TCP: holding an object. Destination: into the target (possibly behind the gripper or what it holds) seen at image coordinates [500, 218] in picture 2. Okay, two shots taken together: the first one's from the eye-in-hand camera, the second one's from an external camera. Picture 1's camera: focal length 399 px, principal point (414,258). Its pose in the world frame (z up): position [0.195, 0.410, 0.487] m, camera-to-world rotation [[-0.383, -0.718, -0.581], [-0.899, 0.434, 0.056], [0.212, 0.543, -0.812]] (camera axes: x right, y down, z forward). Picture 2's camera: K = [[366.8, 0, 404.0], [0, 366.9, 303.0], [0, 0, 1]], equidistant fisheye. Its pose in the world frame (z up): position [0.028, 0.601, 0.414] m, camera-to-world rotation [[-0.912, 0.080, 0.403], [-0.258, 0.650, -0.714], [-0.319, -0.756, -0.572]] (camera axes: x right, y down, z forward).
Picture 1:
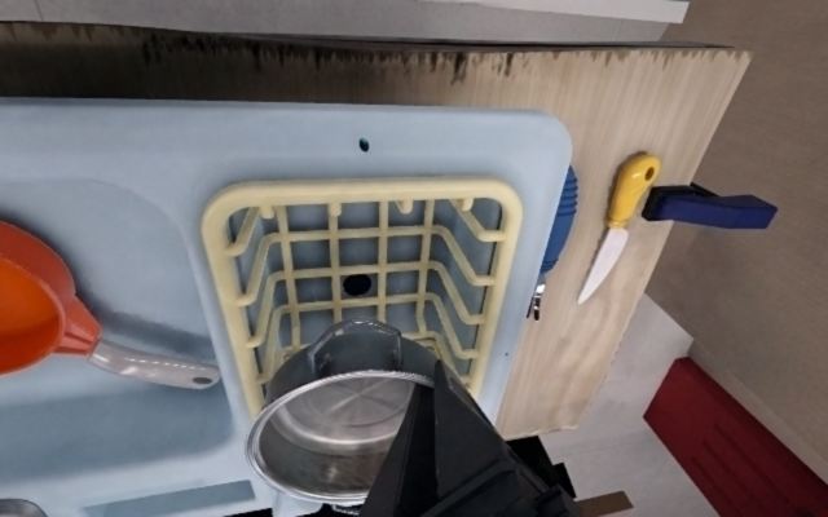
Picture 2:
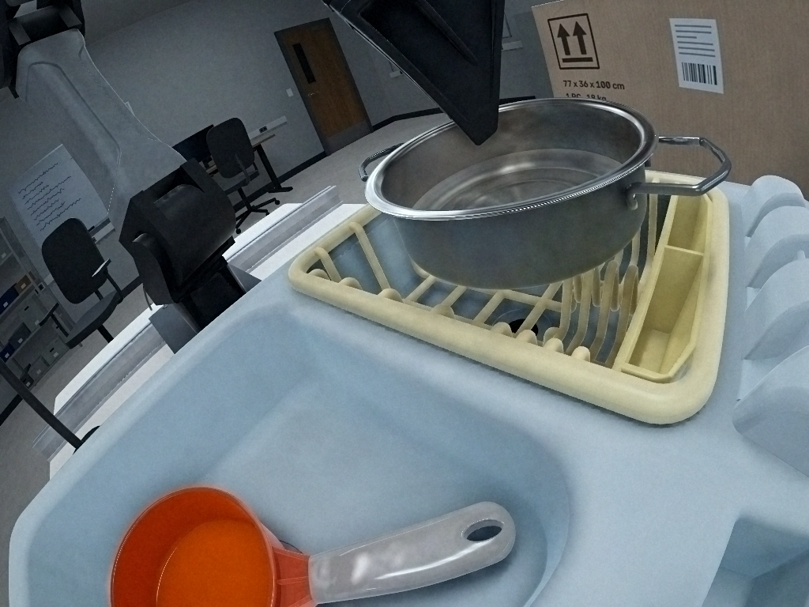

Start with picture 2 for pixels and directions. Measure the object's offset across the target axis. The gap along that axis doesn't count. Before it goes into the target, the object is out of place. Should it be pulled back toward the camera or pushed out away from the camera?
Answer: Pushed out
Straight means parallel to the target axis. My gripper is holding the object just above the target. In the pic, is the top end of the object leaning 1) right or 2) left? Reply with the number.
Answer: 2
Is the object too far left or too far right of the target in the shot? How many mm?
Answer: Right, 10 mm
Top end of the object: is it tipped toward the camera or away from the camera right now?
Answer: toward
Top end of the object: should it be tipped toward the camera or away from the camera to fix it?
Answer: away
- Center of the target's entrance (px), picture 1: (375,355)
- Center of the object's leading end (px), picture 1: (360,391)
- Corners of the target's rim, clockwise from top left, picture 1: (213,205), (516,196), (463,436), (274,468)
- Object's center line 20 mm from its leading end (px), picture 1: (362,426)
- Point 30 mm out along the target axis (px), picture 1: (383,404)
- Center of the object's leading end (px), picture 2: (523,213)
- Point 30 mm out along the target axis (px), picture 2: (484,151)
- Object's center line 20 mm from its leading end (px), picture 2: (511,165)
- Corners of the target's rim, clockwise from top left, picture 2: (289,267), (431,166), (715,183), (688,395)
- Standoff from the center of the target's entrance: 8 mm
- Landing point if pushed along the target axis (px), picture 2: (526,232)
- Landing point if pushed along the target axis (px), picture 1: (359,379)
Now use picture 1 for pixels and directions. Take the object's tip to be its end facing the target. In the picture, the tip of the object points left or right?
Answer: right
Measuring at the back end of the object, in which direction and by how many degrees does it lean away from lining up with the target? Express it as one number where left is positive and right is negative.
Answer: +4°
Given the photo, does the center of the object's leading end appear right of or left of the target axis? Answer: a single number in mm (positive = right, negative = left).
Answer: -10
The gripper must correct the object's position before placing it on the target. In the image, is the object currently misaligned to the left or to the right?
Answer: To the left
